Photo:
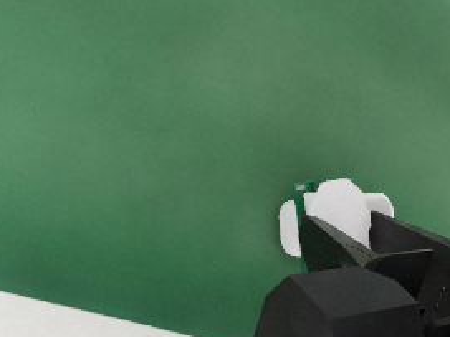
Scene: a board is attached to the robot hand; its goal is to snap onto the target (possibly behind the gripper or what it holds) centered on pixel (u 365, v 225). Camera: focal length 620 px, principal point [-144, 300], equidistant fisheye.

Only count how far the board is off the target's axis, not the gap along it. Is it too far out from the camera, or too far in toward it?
Too far in toward the camera, 28 mm.
